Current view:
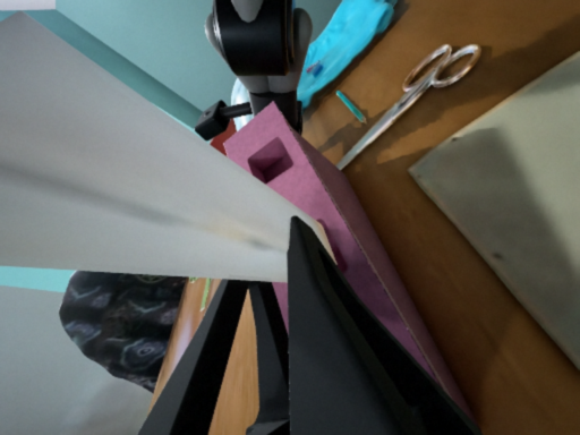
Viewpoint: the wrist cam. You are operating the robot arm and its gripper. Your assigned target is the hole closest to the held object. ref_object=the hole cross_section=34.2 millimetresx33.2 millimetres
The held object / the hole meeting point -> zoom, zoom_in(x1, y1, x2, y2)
zoom_in(80, 110, 370, 400)
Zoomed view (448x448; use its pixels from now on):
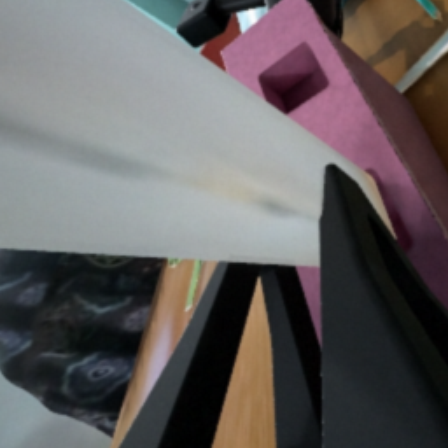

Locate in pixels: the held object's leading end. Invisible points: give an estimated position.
[351, 221]

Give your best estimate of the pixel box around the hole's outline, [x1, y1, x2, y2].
[304, 163, 416, 284]

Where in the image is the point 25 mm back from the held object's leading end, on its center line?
[314, 207]

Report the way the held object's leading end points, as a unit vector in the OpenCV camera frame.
[0.53, 0.32, 0.79]

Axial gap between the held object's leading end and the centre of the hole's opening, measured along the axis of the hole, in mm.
4 mm

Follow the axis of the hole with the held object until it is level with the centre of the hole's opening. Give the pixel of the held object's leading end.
[355, 222]

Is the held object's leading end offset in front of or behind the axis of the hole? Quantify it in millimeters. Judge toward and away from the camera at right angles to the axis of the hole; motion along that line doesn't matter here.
0 mm

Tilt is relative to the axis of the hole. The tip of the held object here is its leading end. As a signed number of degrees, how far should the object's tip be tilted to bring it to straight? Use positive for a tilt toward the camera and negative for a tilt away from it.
-6.3°

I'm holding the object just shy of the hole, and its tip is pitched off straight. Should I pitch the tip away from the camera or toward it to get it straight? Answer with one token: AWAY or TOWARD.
AWAY

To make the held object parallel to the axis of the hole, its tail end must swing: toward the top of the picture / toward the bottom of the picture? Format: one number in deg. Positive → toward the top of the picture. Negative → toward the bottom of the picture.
-2.5

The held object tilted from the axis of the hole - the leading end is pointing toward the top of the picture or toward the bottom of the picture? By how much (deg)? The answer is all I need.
2.5° down

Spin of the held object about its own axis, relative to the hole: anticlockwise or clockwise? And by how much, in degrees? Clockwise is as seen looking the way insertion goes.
5.1° clockwise

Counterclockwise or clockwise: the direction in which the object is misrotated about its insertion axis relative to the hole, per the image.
clockwise

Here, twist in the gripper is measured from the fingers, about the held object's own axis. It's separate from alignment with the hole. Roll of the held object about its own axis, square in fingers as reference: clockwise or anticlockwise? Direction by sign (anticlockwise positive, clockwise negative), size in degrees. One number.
-1.5
